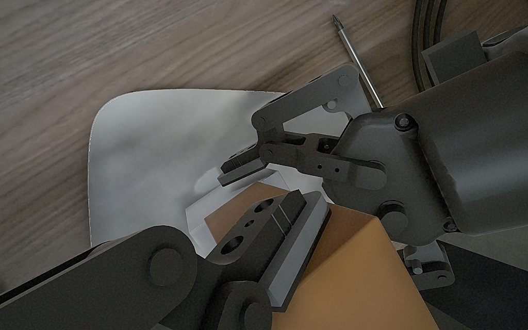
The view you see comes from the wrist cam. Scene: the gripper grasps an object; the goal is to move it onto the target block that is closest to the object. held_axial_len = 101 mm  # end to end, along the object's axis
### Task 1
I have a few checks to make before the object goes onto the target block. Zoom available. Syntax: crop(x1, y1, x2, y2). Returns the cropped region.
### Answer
crop(80, 40, 370, 330)
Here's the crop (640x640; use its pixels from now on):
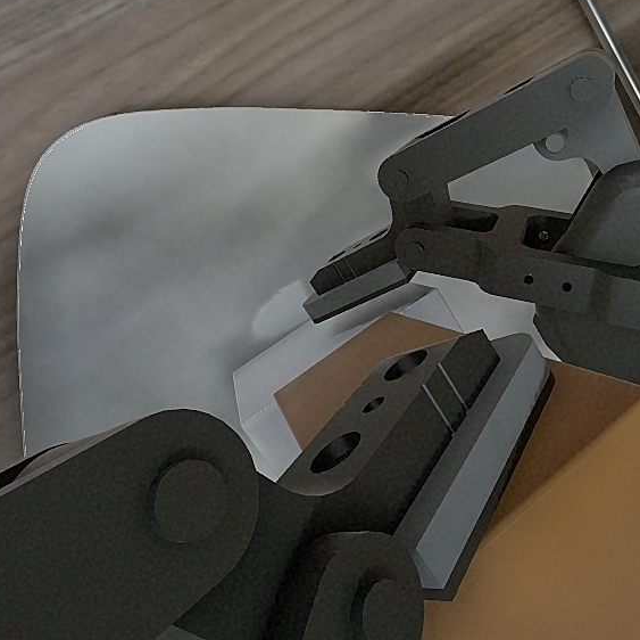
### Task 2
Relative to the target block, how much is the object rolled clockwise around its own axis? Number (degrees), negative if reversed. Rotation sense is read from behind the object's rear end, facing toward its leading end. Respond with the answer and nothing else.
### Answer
0
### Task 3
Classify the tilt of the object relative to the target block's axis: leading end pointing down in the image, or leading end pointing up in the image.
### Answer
Down
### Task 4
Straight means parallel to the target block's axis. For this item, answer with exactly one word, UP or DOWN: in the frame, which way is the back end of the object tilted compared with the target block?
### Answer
UP
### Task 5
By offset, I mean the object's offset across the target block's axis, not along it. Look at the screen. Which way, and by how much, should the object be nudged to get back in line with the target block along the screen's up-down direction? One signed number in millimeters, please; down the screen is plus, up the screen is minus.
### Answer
+7 mm
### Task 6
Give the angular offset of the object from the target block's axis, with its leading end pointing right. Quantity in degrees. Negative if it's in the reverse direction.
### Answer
-1
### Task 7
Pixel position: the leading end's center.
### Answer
(386,431)
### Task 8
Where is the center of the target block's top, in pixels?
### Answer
(402,444)
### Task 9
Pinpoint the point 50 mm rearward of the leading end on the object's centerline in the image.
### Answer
(463,503)
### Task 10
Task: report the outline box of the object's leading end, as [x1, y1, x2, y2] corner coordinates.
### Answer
[271, 309, 488, 552]
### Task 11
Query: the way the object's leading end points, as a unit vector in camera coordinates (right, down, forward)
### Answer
[-0.32, -0.03, 0.95]
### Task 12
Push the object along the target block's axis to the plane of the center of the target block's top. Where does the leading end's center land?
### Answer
(379,423)
